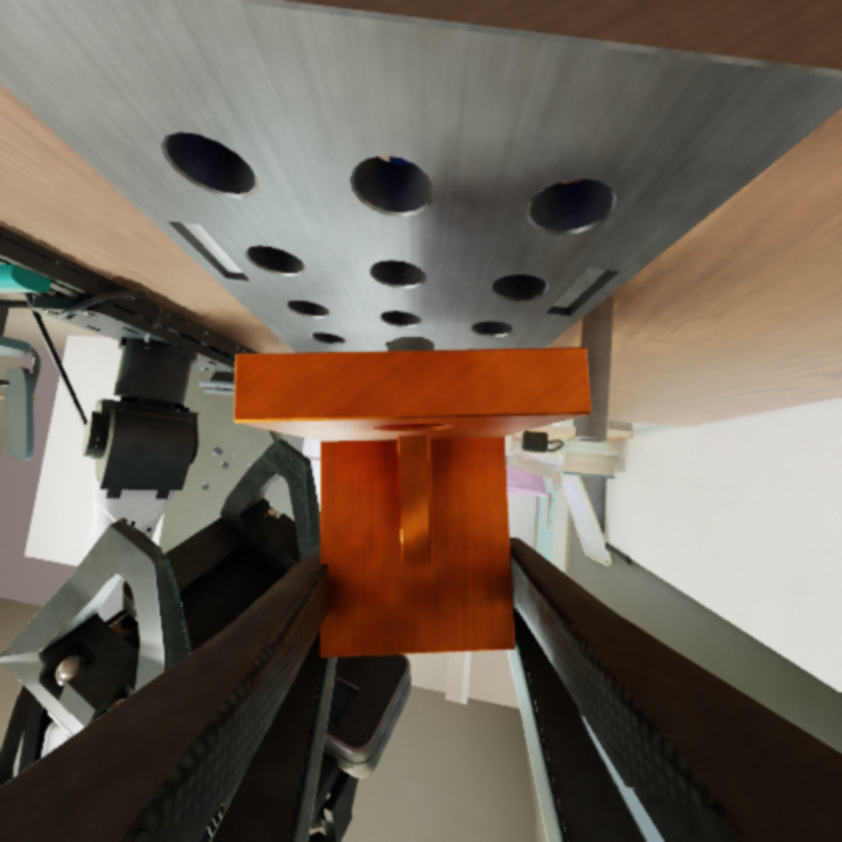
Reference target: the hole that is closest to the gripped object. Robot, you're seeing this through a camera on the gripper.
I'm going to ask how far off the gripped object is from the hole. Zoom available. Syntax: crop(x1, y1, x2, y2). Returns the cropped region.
crop(240, 200, 600, 560)
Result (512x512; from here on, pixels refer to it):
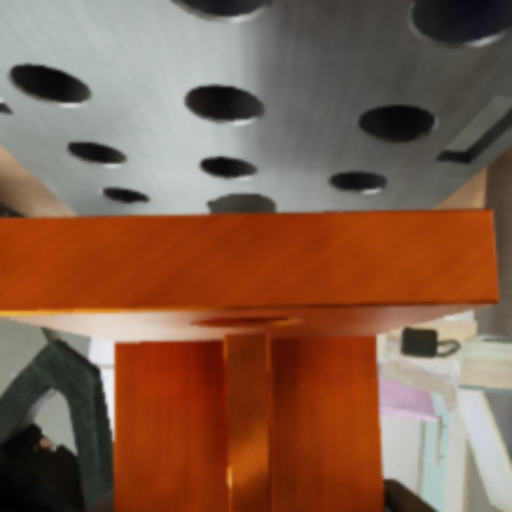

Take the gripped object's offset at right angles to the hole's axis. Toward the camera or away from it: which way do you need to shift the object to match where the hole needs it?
Toward

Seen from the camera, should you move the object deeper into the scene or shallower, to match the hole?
Shallower

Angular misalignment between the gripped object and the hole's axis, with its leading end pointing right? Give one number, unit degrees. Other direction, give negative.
-7

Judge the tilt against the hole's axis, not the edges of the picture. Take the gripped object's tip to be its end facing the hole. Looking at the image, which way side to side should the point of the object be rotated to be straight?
Right

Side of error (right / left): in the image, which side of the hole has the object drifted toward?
Right

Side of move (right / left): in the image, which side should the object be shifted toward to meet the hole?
Left

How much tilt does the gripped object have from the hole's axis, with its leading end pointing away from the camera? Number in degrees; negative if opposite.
+1

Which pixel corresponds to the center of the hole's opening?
(224, 106)

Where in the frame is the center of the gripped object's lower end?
(242, 202)

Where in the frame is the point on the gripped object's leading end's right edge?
(276, 202)

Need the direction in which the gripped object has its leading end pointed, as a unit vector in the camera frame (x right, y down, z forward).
[-0.03, -0.99, 0.10]

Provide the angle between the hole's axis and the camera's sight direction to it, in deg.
64 degrees

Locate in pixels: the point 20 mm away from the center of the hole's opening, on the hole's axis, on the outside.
(209, 247)

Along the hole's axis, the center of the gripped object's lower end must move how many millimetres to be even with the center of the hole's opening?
11.4 mm

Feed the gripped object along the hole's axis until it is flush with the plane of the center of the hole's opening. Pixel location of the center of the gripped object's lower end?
(250, 129)

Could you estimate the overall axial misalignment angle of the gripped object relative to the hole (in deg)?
7 degrees
